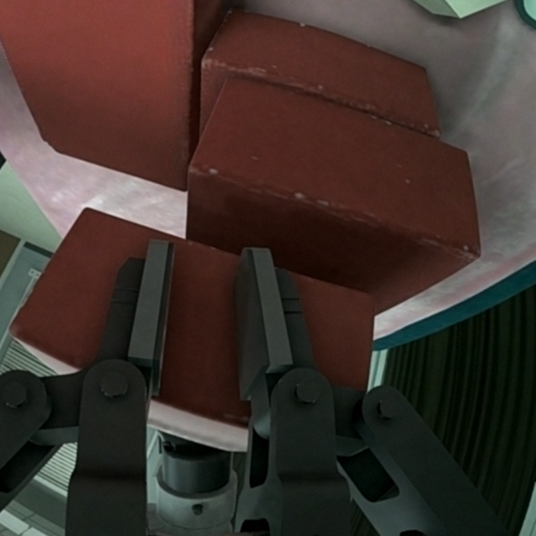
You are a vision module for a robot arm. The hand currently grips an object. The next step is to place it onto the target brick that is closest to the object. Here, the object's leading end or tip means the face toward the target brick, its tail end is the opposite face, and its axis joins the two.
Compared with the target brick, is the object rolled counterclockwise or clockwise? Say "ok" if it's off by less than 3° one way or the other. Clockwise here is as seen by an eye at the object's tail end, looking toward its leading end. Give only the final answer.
ok
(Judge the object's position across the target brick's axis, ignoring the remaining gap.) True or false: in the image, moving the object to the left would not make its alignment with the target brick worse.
False
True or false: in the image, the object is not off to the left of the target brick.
False
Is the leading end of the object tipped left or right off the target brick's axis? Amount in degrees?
1° left
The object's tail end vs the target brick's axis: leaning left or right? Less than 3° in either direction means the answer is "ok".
ok
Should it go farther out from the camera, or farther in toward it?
Farther in toward the camera, 7.6 mm.
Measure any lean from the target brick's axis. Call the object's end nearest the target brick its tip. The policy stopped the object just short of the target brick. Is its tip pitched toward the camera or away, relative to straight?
Its tip is pitched away from the camera.
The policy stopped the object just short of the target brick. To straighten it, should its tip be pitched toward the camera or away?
Its tip should be pitched toward the camera.
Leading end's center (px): x=201, y=348
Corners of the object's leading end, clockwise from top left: x=82, y=202, x=385, y=291, x=246, y=398, x=132, y=361
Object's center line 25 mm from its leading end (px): x=188, y=384
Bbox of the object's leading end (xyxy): [82, 202, 385, 398]
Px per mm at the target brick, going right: 1.6
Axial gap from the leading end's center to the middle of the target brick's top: 39.0 mm
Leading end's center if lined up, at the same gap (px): x=255, y=363
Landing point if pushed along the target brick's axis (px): x=220, y=293
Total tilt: 10°
